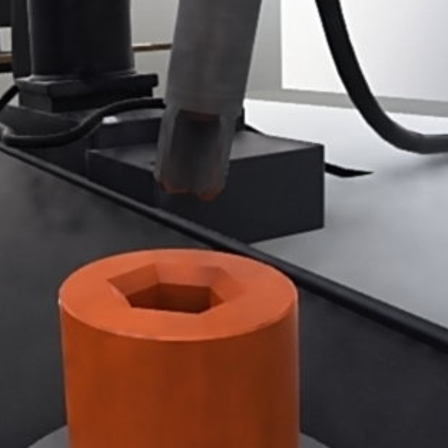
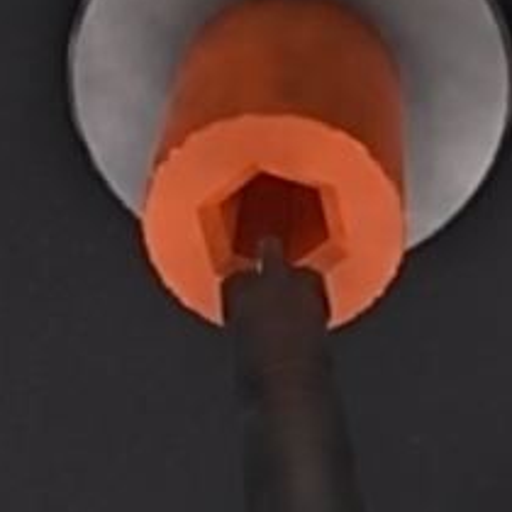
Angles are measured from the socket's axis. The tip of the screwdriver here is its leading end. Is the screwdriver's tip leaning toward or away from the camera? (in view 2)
It's leaning away from the camera.
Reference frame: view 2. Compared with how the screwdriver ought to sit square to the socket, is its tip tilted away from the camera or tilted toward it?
Away from the camera
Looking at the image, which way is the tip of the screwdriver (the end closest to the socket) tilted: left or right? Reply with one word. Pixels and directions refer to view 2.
left
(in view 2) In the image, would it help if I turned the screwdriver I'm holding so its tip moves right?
Yes
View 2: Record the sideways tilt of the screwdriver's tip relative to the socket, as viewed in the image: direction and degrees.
Left, 6°
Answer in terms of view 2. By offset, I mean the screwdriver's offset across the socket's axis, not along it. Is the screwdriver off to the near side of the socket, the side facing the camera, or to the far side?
near
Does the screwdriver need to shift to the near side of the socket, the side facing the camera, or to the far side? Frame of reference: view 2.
far
